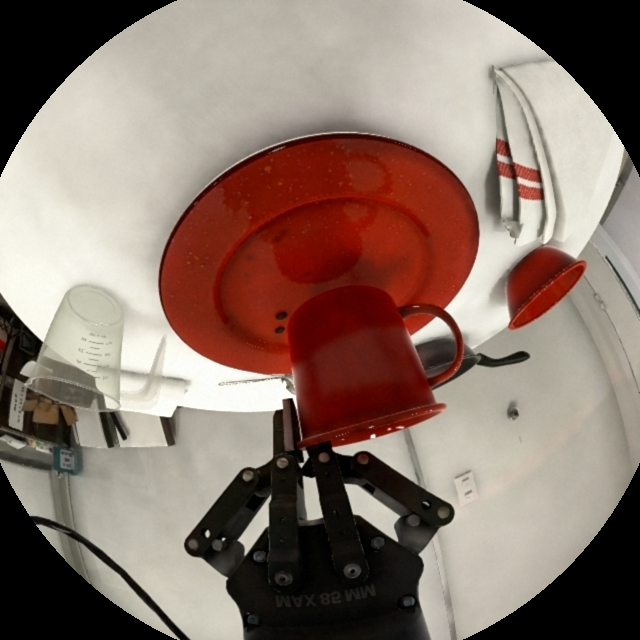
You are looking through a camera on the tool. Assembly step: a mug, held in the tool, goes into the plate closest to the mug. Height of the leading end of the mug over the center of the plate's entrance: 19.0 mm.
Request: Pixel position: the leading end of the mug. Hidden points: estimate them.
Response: (342, 321)
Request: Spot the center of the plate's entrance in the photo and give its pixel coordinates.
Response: (336, 301)
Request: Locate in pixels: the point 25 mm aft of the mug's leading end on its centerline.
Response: (350, 351)
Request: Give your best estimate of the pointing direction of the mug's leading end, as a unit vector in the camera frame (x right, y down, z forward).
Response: [-0.19, -0.82, 0.55]
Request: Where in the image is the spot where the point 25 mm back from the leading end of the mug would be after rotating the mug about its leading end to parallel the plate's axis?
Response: (351, 352)
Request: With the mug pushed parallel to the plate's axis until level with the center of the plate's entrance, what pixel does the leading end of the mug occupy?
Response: (335, 300)
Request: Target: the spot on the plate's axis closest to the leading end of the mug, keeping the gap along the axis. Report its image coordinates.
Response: (342, 321)
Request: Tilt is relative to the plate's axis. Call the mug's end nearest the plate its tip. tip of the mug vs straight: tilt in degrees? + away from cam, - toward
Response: +2°
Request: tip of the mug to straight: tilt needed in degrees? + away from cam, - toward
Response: -2°
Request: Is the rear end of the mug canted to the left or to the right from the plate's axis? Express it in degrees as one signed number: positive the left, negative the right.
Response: 1
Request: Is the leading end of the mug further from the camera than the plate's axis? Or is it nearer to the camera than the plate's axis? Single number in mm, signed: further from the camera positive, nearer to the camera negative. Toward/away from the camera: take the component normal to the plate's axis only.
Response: -1.1
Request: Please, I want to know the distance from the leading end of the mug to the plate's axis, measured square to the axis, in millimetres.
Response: 1.1 mm
